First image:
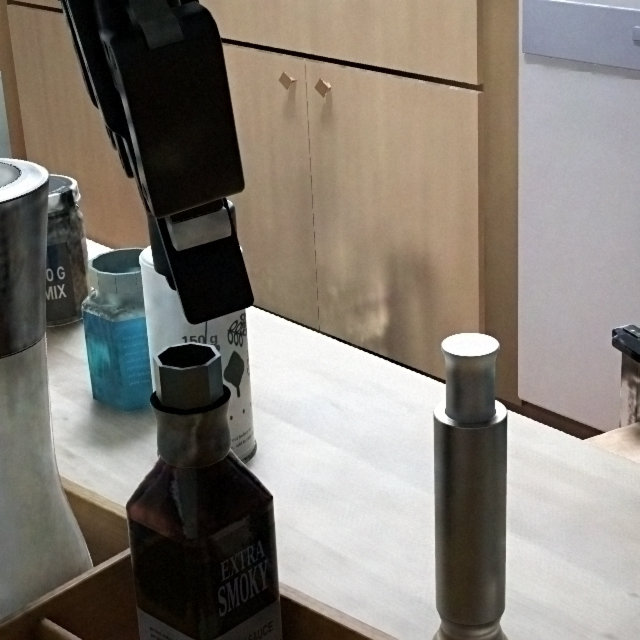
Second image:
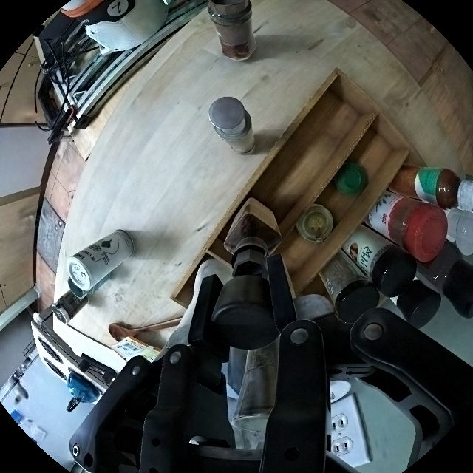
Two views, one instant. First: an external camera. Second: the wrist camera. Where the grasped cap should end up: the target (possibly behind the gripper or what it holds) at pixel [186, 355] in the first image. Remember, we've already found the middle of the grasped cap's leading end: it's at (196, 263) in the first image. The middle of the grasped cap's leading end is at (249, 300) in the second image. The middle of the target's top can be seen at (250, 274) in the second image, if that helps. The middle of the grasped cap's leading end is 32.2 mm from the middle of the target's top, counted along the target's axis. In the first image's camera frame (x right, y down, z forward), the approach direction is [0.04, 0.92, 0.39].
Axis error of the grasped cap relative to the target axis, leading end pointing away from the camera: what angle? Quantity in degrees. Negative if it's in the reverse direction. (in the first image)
-1
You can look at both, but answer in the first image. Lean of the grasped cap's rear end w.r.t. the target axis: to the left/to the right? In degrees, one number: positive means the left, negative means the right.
1
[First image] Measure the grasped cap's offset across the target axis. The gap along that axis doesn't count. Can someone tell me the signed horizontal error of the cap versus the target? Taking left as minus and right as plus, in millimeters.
+5.6 mm
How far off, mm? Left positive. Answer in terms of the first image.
-5.6 mm
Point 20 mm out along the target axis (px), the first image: (181, 298)
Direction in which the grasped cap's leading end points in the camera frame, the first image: [0.06, 0.93, 0.37]
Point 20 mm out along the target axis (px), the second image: (248, 294)
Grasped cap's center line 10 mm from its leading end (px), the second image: (247, 315)
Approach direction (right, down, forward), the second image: [0.10, -0.34, 0.94]
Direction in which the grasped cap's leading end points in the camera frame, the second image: [0.11, -0.35, 0.93]
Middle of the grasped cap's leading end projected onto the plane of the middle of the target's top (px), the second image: (251, 266)
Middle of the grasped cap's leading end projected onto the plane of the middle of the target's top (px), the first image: (204, 356)
